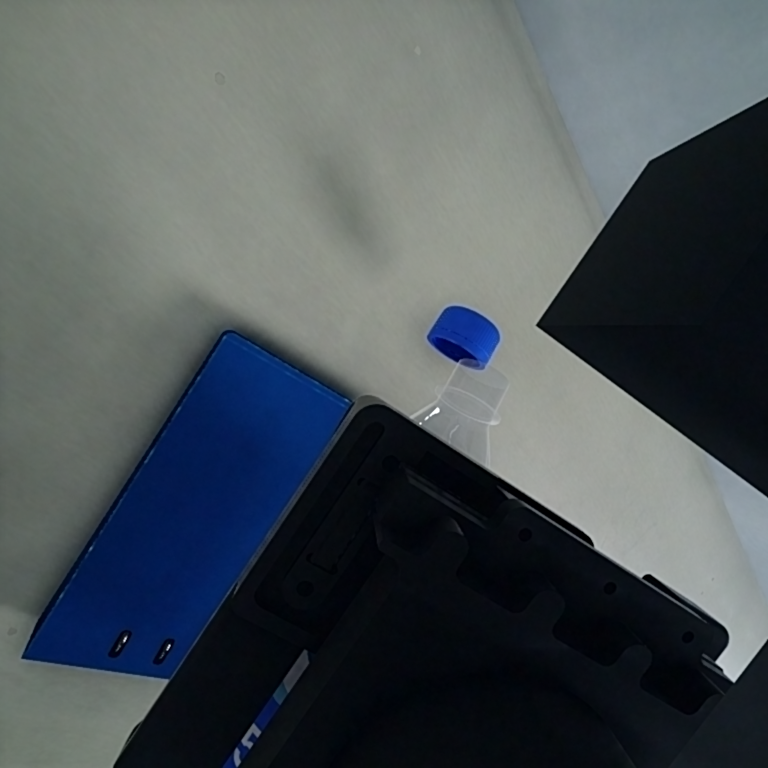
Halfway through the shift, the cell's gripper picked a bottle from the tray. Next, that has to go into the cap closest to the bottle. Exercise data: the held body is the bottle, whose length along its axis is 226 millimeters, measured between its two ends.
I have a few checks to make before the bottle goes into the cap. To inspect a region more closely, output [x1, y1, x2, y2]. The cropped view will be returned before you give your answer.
[370, 270, 550, 450]
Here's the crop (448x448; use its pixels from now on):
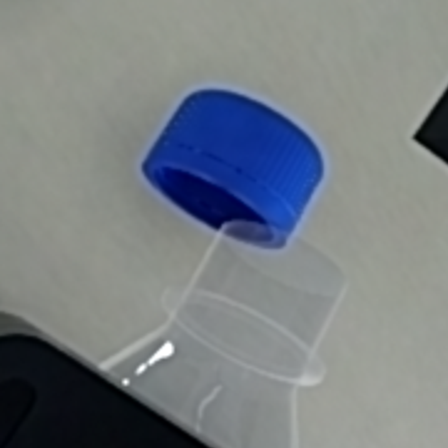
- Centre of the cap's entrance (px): x=212, y=205
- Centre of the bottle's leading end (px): x=283, y=258
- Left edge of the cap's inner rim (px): x=153, y=172
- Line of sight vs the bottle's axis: 69.7 degrees
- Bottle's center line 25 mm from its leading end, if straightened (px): x=215, y=374
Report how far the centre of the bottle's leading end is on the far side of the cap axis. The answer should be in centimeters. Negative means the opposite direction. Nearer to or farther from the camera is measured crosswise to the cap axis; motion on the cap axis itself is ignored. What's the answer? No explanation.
-0.39
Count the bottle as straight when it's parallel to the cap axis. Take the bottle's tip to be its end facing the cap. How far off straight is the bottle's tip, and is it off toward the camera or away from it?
5.6°, away from the camera
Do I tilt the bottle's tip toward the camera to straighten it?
Yes.
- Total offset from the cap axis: 1.68 cm
